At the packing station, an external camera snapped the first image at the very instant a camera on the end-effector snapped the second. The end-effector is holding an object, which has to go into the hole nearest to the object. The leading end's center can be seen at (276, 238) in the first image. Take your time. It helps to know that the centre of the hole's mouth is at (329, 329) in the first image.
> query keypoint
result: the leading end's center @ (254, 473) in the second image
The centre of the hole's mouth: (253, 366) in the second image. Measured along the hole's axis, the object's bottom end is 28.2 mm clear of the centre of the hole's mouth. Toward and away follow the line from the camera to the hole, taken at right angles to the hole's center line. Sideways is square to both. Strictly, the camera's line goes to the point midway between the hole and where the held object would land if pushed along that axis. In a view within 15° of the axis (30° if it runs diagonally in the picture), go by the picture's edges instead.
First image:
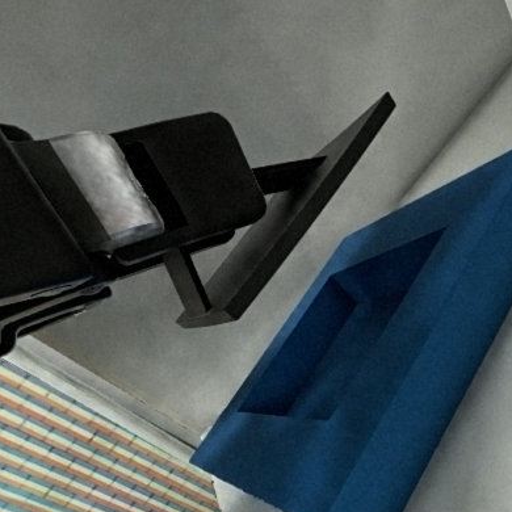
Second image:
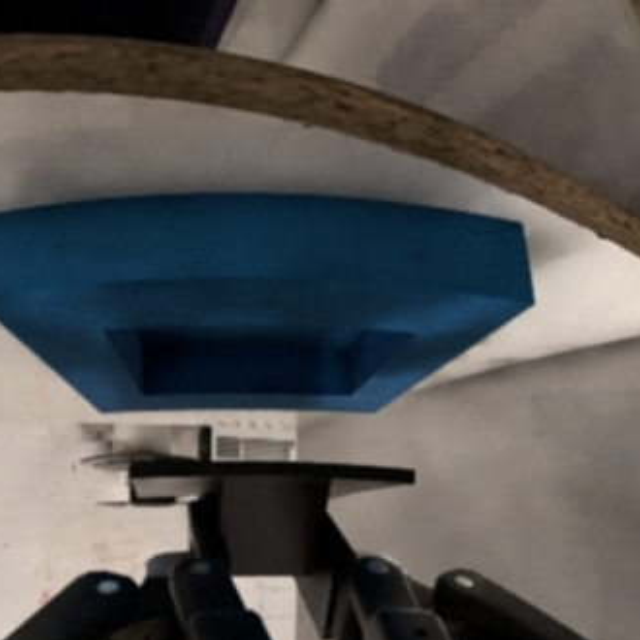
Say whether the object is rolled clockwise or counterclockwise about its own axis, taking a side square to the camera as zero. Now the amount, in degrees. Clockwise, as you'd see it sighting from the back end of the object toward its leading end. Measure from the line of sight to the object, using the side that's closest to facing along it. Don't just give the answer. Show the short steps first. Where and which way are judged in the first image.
Across its leading end, its midline runs from (208, 328) to (338, 155)
Square to the camera, that would run from (204, 323) to (355, 146)
So it's rolled about 23° counterclockwise
=> Counterclockwise, 23°
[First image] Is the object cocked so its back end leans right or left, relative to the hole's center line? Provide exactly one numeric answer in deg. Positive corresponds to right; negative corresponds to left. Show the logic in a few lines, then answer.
Leading end at (276, 238)
10 mm back along its center line: (247, 208)
If it were straight, that would be at (247, 208)
The difference has a component of 0.6 px left
At about 3.61 px/mm, that's 0.6 / 3.61 = 0.2 mm
Its back end leans asin(0.2 / 10) = 1° that way, so its leading end points right
=> -1
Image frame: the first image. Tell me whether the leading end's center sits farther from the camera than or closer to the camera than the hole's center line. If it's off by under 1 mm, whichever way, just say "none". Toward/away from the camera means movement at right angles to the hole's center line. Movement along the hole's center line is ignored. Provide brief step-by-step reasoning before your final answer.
The first image: leading end at (276, 238), hole at (329, 329)
The second image: leading end at (254, 473), hole at (253, 366)
Let g be the gap along the axis, d the offset away from the first image's camera, and s the offset to the right in the first image
s ≈ 8.2 mm
In the first image it looks 28.1 mm out along the axis: 0.95 g + 0.31 d - 0.01 s = 28.1
In the second image it looks -0.4 mm across the axis (right is positive): 0.86 d - 0.52 s = -0.4
Solving: g = 28.2 mm, d = 4.5 mm
=> Farther
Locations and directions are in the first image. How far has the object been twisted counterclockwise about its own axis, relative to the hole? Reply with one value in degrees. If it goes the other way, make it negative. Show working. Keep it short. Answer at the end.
Across its leading end, its midline runs from (208, 328) to (338, 155)
Matched to the hole, that would run from (212, 327) to (332, 160)
So it's rolled about 6° clockwise
=> -6
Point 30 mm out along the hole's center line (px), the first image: (254, 256)
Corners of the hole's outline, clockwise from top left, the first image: (330, 274), (447, 225), (328, 421), (236, 411)
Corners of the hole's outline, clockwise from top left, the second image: (102, 329), (417, 333), (350, 396), (142, 395)
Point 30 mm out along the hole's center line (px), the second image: (255, 477)
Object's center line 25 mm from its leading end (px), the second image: (254, 563)
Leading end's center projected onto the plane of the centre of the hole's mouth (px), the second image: (252, 374)
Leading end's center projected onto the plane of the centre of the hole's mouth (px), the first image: (343, 308)
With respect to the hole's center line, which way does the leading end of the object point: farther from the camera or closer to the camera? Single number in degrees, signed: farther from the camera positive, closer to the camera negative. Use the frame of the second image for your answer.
+1
